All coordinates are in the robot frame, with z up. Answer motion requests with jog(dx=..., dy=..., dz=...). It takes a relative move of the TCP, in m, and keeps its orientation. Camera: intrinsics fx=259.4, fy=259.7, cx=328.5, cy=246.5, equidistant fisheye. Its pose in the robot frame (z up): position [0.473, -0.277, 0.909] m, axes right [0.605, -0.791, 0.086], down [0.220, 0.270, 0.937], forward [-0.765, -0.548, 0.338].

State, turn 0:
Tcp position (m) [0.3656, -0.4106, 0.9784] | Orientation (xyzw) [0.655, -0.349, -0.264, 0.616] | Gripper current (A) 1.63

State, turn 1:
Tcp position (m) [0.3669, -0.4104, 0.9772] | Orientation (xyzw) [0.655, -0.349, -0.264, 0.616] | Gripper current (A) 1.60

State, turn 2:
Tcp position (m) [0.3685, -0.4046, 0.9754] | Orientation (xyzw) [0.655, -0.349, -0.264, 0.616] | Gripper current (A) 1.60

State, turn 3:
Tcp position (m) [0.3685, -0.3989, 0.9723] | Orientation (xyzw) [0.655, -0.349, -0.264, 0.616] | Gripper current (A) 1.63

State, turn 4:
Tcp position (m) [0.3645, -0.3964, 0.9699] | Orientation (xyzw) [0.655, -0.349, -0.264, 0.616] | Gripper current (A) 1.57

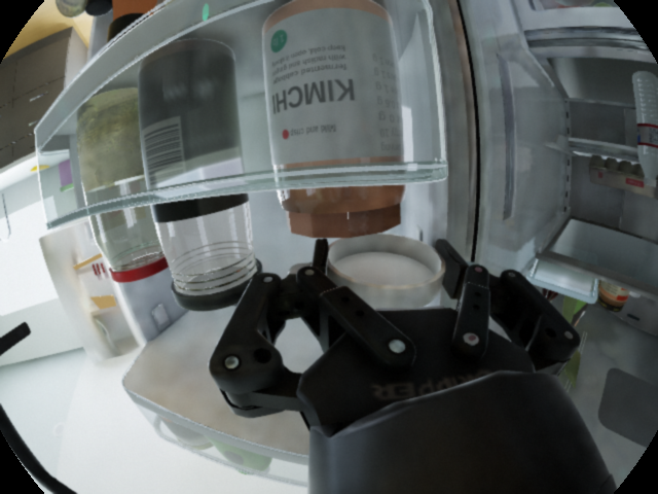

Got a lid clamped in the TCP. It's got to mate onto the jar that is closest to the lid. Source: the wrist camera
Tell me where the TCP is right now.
[0.3645, -0.3964, 0.9699]
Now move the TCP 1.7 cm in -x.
jog(dx=-0.0170, dy=0.0000, dz=0.0000)
